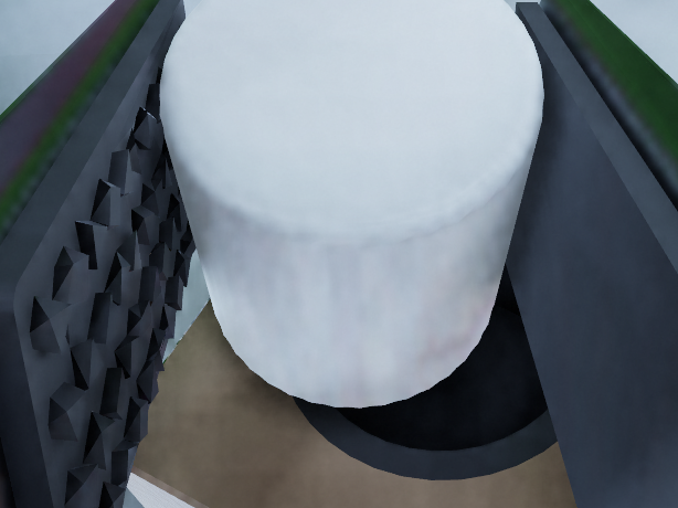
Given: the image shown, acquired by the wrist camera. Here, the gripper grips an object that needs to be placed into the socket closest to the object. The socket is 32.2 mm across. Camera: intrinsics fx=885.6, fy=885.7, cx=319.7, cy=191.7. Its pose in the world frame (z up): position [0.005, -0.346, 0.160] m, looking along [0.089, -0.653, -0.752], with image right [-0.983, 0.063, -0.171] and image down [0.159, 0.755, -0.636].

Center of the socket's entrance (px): [439, 319]
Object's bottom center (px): [352, 274]
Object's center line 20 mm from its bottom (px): [351, 170]
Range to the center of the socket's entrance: 10.6 cm
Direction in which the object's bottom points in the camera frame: [0.04, 0.55, 0.84]
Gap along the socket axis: 11.1 mm
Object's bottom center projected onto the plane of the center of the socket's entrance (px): [365, 327]
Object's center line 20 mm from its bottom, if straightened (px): [321, 151]
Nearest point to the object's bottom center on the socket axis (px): [432, 264]

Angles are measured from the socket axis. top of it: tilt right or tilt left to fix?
left

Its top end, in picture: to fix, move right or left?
left

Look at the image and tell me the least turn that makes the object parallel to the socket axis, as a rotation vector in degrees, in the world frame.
[8, 7, 0]

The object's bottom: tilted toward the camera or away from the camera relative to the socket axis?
Away

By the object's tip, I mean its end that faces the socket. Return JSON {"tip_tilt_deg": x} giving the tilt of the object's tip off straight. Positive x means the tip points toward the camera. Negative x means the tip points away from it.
{"tip_tilt_deg": -8}

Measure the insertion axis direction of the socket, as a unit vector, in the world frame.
[0.00, 0.00, -1.00]

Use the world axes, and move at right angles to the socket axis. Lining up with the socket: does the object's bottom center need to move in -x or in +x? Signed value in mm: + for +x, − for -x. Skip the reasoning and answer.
-8.7

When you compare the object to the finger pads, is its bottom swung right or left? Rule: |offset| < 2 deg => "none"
none

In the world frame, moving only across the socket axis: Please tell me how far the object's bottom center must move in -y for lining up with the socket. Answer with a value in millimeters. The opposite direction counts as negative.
-0.3
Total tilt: 11 deg
